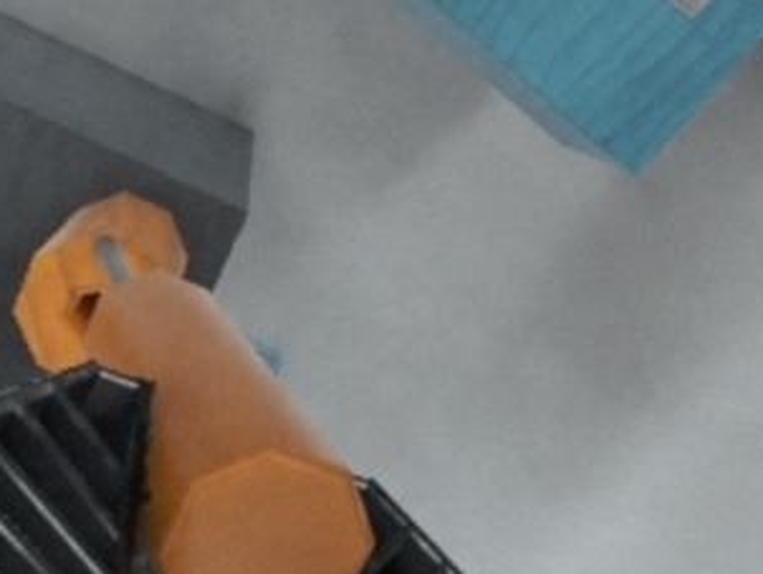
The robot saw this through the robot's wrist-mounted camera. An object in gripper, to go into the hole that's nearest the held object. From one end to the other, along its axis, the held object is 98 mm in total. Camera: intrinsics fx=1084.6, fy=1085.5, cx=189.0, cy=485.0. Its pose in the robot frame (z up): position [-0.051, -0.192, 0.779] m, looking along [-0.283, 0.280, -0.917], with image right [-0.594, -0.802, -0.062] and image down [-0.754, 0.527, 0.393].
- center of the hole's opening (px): [90, 313]
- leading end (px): [103, 245]
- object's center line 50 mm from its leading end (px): [155, 343]
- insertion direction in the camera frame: [0.06, -0.39, 0.92]
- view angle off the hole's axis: 17°
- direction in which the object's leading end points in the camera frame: [-0.18, -0.40, 0.90]
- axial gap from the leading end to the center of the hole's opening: 0.003 m
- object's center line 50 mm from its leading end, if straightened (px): [38, 337]
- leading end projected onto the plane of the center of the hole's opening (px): [106, 241]
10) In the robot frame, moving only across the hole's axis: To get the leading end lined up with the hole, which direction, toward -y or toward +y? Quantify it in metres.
+y, 0.009 m
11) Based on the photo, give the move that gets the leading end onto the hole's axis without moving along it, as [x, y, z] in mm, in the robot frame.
[-7.1, 8.7, 0.0]
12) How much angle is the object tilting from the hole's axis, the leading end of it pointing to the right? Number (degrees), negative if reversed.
-14
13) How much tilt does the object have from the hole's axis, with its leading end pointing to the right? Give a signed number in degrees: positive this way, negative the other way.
-14
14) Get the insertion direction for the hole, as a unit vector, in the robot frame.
[0.00, 0.00, -1.00]
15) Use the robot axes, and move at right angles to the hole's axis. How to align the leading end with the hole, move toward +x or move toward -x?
-x
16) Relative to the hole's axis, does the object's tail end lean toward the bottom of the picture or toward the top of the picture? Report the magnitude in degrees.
down, 1°
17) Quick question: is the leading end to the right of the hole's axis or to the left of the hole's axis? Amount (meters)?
right, 0.003 m
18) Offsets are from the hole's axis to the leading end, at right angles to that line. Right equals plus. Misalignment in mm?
3 mm
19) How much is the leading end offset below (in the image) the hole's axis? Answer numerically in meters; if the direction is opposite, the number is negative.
-0.011
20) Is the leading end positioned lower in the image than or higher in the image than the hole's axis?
higher
